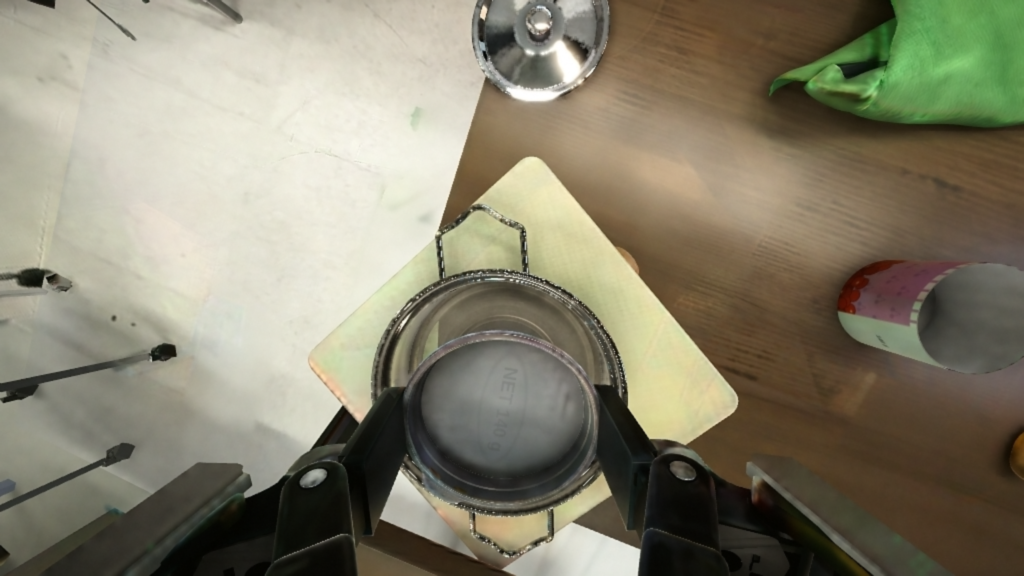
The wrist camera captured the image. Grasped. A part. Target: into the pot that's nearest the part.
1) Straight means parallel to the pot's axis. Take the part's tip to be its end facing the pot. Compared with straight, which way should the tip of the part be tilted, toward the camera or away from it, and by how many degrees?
Away from the camera, 7°

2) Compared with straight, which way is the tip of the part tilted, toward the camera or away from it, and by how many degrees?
Toward the camera, 7°

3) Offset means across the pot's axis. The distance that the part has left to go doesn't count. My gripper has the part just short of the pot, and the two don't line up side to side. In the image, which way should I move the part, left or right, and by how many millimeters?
Left, 4 mm

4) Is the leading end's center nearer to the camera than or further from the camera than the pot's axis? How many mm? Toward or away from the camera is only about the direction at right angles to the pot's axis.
1 mm nearer

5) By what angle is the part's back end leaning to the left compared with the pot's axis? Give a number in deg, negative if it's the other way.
-6
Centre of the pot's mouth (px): [494, 398]
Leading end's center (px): [502, 410]
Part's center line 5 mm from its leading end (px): [501, 419]
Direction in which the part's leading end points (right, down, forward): [0.04, -0.25, 0.97]
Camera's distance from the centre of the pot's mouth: 13.6 cm
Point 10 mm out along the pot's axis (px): [489, 410]
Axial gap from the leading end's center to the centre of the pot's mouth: 10 mm
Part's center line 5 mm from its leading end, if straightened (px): [500, 417]
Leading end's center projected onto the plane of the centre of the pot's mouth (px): [505, 398]
